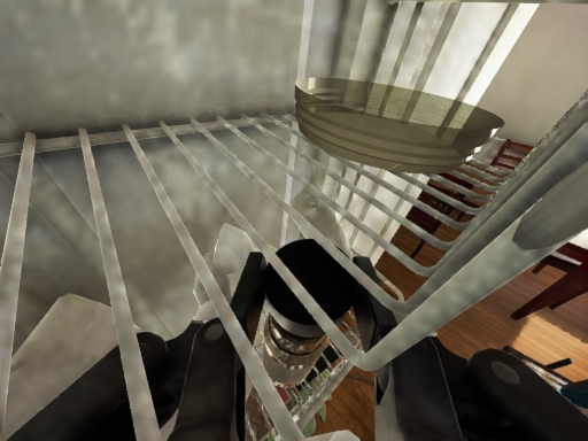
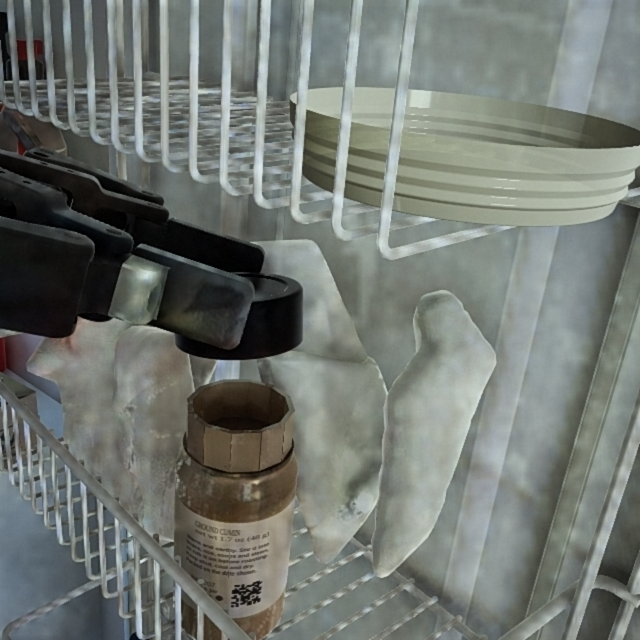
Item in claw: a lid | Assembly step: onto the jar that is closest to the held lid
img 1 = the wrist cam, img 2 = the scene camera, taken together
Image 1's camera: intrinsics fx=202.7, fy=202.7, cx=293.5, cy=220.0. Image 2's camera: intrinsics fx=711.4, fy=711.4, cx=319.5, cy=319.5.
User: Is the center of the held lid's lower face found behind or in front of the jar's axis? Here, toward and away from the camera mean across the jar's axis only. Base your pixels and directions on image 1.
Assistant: in front
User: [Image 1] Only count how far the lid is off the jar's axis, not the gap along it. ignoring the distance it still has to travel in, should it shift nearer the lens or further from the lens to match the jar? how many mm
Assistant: further from the lens, 1.7 mm
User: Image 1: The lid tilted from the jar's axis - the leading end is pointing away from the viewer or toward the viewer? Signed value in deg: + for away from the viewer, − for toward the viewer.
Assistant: +7
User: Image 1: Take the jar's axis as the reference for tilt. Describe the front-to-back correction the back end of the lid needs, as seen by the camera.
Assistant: Leaning away from the camera
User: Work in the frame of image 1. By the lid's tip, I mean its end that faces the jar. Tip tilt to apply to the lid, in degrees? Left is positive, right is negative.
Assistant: +5°
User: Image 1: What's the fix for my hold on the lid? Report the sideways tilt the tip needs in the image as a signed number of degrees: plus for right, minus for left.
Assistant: -5°
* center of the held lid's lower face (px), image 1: (308, 291)
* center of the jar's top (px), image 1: (301, 310)
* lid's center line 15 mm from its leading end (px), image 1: (309, 278)
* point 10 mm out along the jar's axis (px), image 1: (303, 302)
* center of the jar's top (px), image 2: (241, 403)
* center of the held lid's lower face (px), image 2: (239, 338)
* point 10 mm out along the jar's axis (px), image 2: (242, 379)
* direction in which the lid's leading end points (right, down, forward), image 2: [0.00, 0.96, 0.29]
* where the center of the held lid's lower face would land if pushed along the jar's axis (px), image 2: (235, 404)
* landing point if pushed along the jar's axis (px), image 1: (302, 313)
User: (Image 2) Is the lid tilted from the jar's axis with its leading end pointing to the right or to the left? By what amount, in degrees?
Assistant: right, 5°
